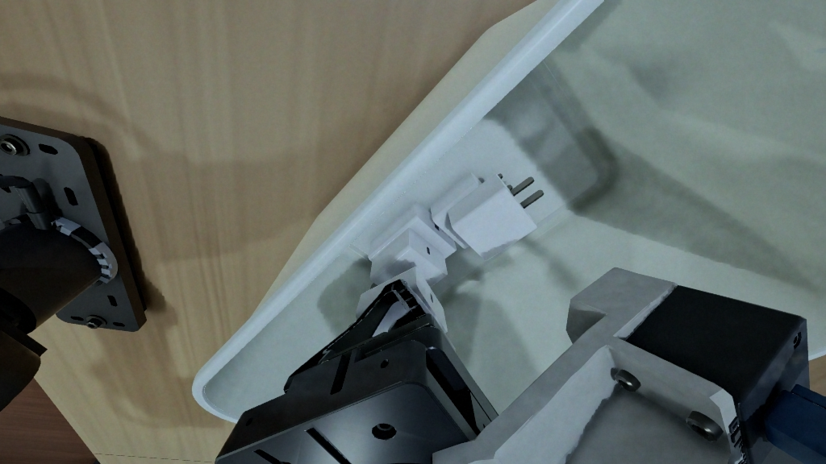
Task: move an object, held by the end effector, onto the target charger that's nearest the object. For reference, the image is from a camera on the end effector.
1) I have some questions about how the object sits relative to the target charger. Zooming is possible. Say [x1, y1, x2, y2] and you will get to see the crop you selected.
[320, 190, 490, 360]
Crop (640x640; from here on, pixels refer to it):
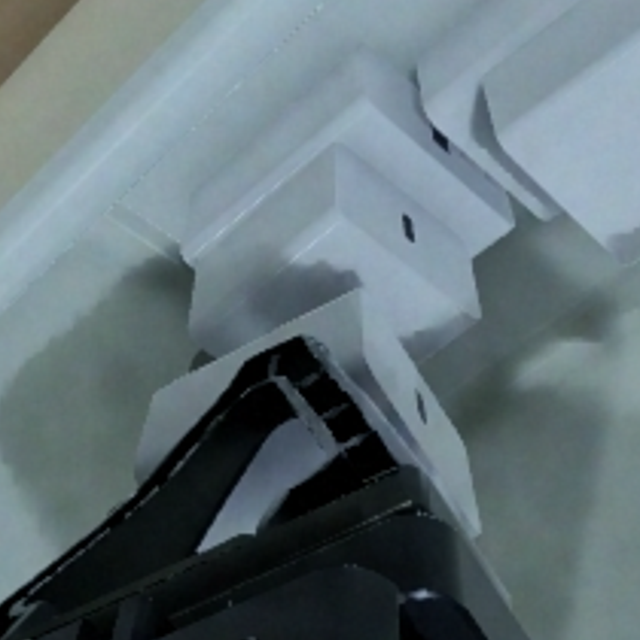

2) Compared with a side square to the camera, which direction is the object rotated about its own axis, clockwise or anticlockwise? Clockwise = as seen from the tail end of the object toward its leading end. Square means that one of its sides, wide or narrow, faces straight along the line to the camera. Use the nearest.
Anticlockwise

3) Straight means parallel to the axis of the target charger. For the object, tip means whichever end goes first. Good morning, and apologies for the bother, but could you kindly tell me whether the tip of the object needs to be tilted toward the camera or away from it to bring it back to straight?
Toward

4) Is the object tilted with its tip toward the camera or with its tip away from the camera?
It's tilted 13° with its tip away from the camera.

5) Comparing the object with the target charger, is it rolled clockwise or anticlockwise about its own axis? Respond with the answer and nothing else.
Clockwise

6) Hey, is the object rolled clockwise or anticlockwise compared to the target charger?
Clockwise

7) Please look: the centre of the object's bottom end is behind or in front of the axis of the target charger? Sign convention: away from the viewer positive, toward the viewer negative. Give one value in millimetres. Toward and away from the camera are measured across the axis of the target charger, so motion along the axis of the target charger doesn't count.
2
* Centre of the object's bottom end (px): (312, 415)
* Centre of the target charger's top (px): (334, 333)
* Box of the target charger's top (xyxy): [187, 215, 481, 434]
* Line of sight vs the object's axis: 34 deg
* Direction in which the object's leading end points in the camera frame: [-0.02, -0.35, 0.94]
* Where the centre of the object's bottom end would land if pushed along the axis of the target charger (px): (312, 339)
